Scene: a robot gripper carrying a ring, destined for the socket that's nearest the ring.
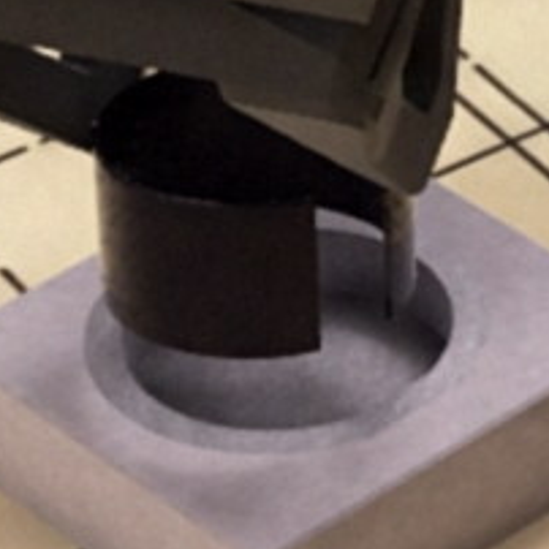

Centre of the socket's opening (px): (287, 327)
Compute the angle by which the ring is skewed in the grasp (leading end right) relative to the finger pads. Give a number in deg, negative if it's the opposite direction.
0
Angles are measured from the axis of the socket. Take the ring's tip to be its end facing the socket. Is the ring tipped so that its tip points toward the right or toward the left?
Its tip points toward the left.
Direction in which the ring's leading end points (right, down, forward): [0.01, 0.86, 0.52]
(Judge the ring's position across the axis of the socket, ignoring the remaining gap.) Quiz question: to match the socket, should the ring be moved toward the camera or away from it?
Away from it
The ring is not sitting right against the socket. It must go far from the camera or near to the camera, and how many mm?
Far from the camera, by 1.5 mm.
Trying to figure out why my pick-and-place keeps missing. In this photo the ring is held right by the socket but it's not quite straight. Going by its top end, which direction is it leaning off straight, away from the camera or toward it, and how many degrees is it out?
Away from the camera, 6°
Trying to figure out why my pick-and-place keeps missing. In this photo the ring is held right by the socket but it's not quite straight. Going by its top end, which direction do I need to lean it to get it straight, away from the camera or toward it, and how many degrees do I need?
Toward the camera, 6°
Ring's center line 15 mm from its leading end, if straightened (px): (248, 190)
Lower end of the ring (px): (258, 278)
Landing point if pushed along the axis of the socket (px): (264, 336)
